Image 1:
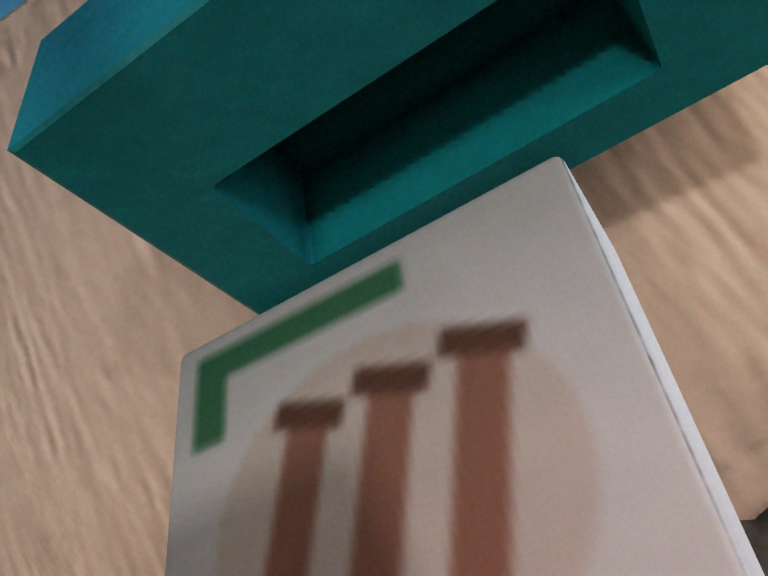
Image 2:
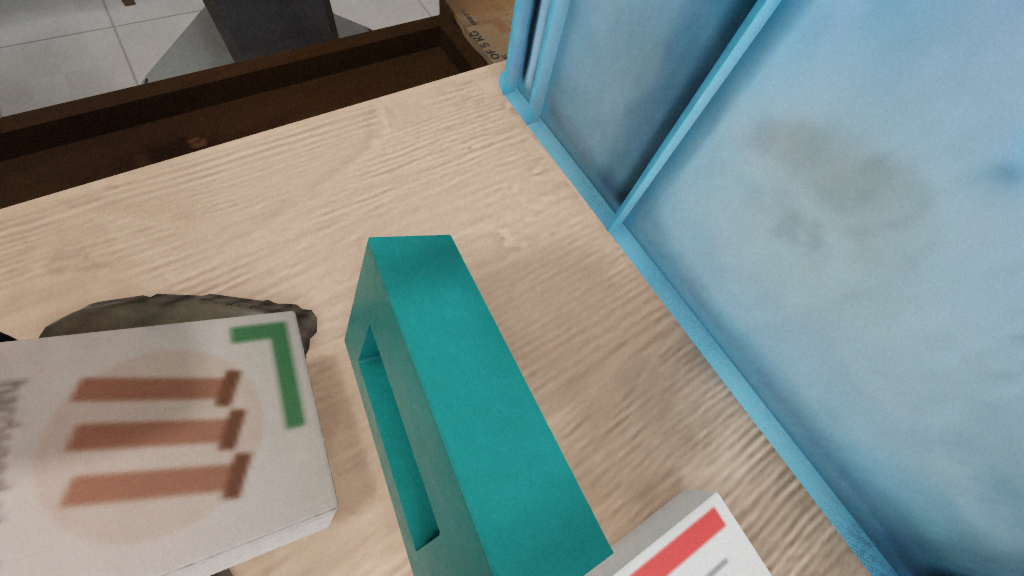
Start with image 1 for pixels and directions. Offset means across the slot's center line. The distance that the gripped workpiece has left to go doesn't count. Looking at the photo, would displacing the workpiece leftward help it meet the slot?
No

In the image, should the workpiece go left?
No

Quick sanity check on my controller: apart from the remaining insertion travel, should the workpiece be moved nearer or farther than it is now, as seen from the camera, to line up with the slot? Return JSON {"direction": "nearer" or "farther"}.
{"direction": "nearer"}

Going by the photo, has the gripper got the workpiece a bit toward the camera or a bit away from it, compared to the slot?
A bit away from the camera, 16 mm.

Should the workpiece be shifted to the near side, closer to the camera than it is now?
Yes
